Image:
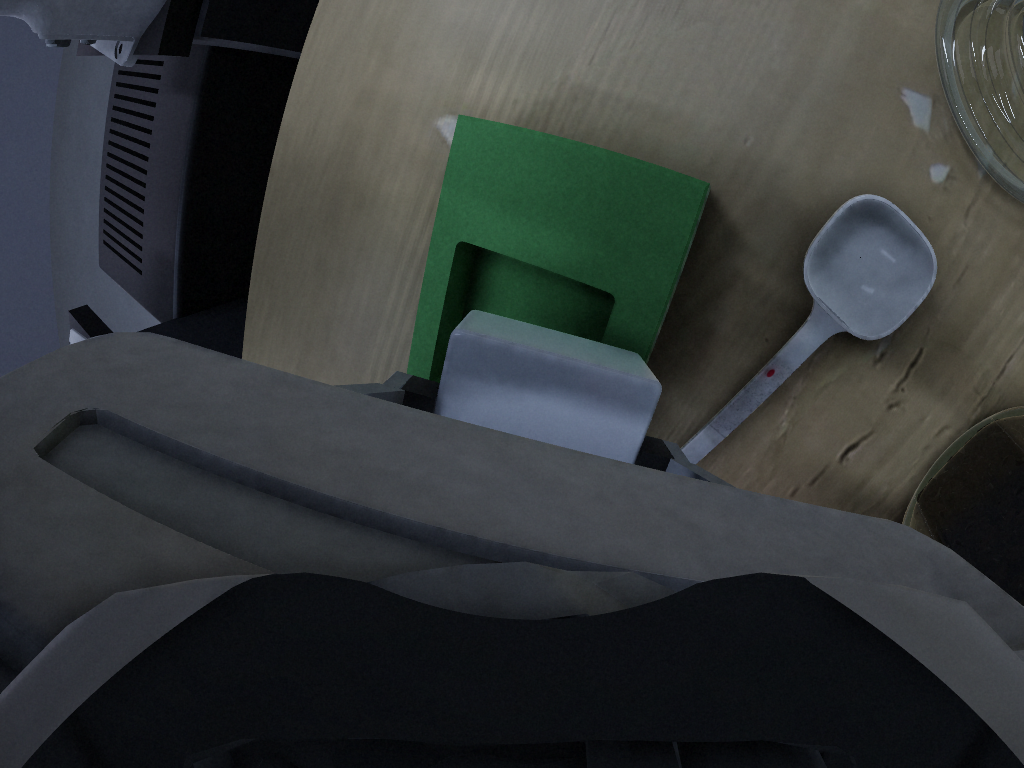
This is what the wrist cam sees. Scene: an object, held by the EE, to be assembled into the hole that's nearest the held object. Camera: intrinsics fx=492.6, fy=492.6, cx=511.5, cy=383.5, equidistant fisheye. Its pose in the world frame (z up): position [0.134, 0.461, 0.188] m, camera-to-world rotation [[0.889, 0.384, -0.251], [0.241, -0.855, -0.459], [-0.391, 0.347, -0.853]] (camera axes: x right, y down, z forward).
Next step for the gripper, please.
Tilt the object's tail end 19° left and 4° down in the image, pivoting on its leading end. Shift the object 13.4 mm left and 17.4 mm up in the image. Then push it straight in.
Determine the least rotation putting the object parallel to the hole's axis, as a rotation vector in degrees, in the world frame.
[9, -18, 0]
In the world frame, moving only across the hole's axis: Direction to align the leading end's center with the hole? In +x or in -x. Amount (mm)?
17.5 mm -x
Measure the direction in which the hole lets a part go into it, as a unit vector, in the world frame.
[0.00, 0.00, -1.00]
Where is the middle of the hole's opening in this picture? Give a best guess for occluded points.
[511, 344]
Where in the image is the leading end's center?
[534, 412]
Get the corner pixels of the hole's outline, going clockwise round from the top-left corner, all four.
[457, 239], [617, 295], [564, 445], [428, 383]
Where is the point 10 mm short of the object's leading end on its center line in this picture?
[533, 424]
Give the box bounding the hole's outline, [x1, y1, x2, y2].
[428, 239, 617, 445]
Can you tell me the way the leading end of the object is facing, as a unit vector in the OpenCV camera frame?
[0.06, -0.32, 0.95]
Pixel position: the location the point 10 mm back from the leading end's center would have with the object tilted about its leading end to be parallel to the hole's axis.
[522, 425]
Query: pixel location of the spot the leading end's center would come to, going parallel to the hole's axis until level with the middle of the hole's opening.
[547, 397]
